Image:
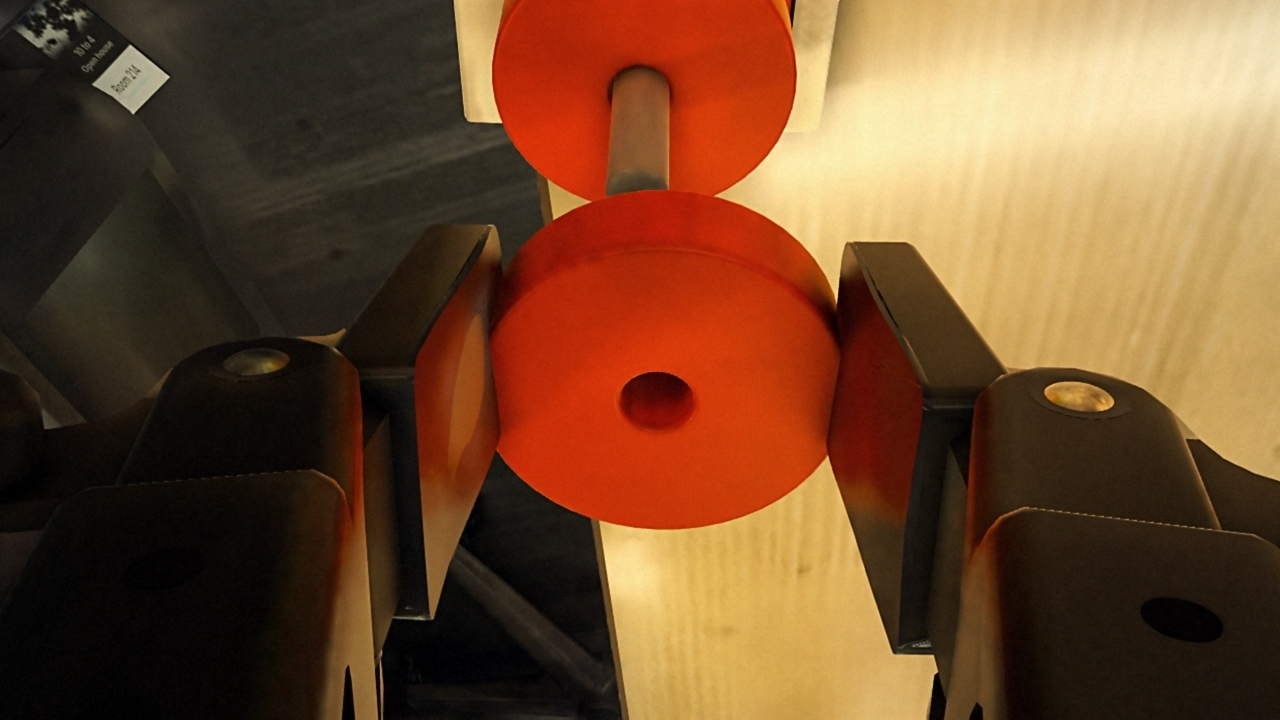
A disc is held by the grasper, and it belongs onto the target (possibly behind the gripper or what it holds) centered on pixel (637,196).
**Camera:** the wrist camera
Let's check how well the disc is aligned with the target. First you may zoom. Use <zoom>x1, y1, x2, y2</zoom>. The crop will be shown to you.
<zoom>410, 50, 1030, 670</zoom>
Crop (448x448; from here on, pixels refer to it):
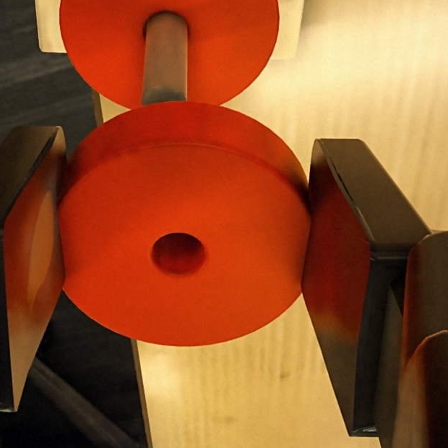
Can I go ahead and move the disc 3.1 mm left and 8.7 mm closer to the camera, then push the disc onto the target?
No. Tilt the disc's rear end 5 degrees farther from the camera, pivoting on its leading end. Then make that move, and guide it straight on.
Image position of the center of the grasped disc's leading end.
(183, 209)
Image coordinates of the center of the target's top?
(164, 105)
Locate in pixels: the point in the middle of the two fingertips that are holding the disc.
(183, 201)
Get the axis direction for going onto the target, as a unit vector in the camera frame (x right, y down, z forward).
[0.02, -0.69, 0.72]
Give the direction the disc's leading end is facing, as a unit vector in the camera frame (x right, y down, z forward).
[0.03, -0.62, 0.78]
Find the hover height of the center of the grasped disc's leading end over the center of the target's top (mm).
13.5 mm
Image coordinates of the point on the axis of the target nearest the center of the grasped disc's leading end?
(162, 163)
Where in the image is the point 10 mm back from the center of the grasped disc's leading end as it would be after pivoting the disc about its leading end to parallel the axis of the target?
(182, 259)
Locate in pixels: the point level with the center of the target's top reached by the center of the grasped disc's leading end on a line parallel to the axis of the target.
(183, 151)
